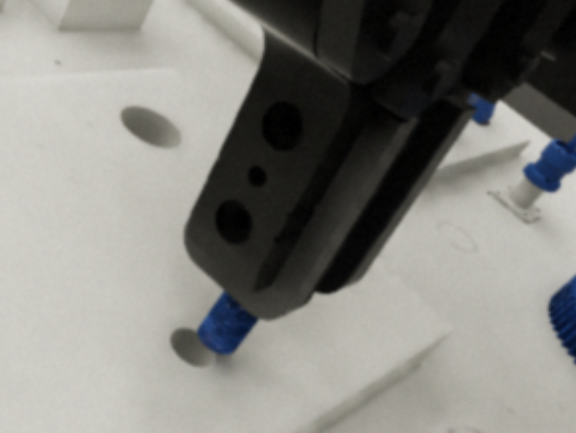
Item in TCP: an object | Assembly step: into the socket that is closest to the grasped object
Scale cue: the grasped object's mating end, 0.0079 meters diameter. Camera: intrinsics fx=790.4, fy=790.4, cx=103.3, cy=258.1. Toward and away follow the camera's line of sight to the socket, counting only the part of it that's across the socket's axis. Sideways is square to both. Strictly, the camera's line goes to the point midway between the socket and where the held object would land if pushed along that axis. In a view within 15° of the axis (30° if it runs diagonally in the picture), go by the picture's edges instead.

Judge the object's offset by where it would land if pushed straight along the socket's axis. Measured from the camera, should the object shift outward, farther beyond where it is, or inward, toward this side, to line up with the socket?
Inward
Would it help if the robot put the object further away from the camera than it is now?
No
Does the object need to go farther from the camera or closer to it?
Closer to the camera, by 3 mm.
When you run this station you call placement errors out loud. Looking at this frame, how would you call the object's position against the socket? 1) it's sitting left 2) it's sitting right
2
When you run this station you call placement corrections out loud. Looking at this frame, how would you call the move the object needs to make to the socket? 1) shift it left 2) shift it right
1
